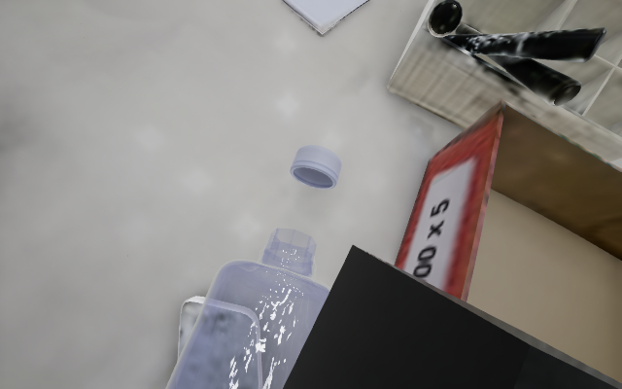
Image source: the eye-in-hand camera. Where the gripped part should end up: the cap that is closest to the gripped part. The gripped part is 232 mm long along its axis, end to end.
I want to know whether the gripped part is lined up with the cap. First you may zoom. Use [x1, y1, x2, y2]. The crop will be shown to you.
[140, 99, 430, 389]
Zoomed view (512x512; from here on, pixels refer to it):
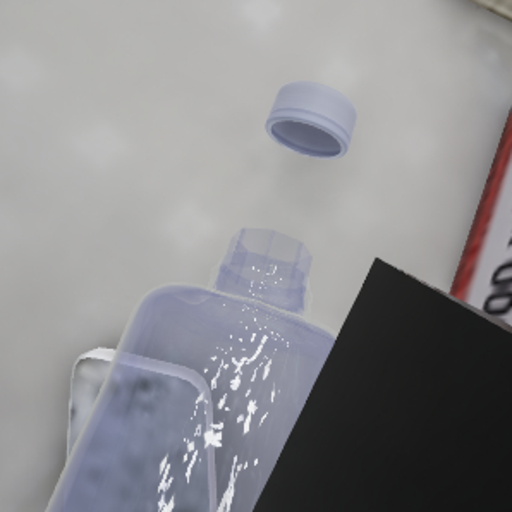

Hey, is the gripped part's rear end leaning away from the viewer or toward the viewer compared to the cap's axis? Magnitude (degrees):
toward, 14°

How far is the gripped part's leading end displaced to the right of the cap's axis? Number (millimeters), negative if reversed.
0.4

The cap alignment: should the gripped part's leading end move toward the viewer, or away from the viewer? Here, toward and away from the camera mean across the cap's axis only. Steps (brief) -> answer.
Leading end at [272, 246], cap at [305, 139]
Gap along the axis ≈ 39.8 mm
Pushed straight in, it lands at [309, 133]
Its miss has a component of 7.1 px toward the viewer
Scale that way ≈ 1.16 px/mm
Offset = 7.1 / 1.16 = 6.1 mm
Final answer: away

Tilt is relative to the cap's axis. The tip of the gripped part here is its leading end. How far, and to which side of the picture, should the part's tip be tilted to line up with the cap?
2° to the right

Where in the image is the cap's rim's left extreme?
[270, 128]

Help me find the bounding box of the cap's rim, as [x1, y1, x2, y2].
[270, 120, 341, 156]

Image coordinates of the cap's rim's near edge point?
[310, 124]

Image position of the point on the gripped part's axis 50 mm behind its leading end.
[216, 437]

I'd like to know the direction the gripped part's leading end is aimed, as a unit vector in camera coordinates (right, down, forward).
[0.23, -0.81, 0.54]

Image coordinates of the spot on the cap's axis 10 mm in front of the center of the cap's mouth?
[297, 165]

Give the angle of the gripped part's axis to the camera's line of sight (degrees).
69°

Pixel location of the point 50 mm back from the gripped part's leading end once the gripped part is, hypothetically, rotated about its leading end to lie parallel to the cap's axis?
[213, 427]

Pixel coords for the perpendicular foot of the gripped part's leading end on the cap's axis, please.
[270, 248]

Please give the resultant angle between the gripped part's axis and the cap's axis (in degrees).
14°
